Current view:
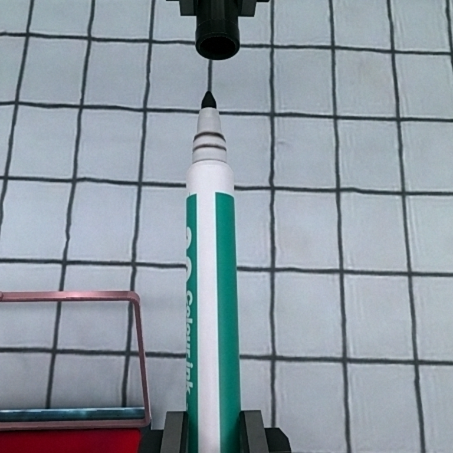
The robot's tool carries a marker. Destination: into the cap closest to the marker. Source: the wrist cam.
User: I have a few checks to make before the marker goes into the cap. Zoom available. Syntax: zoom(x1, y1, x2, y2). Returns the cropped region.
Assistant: zoom(110, 10, 310, 210)
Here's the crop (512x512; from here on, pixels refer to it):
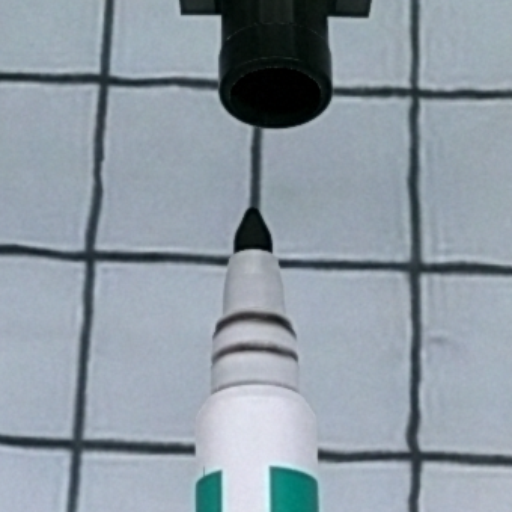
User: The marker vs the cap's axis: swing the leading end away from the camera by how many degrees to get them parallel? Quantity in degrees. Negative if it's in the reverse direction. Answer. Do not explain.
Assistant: 1
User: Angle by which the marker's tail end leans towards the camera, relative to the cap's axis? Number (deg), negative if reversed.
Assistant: -1
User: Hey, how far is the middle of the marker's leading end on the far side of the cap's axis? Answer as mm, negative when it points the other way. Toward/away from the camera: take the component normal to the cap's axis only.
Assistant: 3.6
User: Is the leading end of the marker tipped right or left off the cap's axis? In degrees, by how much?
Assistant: 0°
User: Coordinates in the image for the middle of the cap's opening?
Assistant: (275,97)
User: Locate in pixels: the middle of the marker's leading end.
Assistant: (252,209)
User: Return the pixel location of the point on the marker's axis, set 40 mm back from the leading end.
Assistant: (256,480)
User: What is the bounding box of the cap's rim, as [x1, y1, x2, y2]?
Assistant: [230, 67, 321, 124]
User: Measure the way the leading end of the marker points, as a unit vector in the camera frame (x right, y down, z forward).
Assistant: [-0.02, -0.96, 0.28]
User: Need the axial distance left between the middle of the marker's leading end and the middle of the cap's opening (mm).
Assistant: 15.7 mm
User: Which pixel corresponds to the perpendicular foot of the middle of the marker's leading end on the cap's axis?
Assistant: (277,194)
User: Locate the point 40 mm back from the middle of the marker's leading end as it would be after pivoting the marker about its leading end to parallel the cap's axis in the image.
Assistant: (255,478)
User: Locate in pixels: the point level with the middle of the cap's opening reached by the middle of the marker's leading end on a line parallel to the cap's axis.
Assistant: (251,112)
